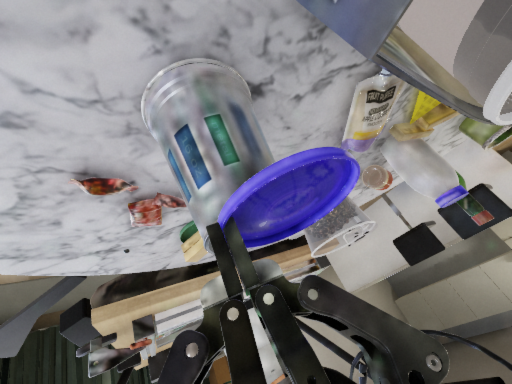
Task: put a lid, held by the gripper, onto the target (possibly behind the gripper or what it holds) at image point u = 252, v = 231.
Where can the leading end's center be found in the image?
(287, 201)

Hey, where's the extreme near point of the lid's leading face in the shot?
(276, 160)

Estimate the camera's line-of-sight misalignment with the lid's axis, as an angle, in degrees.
66 deg

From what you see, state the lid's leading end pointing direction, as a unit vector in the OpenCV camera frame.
[-0.39, -0.78, 0.49]

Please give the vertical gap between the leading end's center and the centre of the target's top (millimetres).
1 mm

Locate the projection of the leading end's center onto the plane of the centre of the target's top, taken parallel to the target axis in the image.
(286, 200)

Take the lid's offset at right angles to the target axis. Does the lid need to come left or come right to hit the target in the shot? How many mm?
Left, 28 mm

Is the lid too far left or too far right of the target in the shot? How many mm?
Right, 28 mm

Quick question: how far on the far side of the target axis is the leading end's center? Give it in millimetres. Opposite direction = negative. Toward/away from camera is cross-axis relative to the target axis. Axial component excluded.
-20

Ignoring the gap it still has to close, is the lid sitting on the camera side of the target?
Yes

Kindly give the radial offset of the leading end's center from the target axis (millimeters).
34 mm
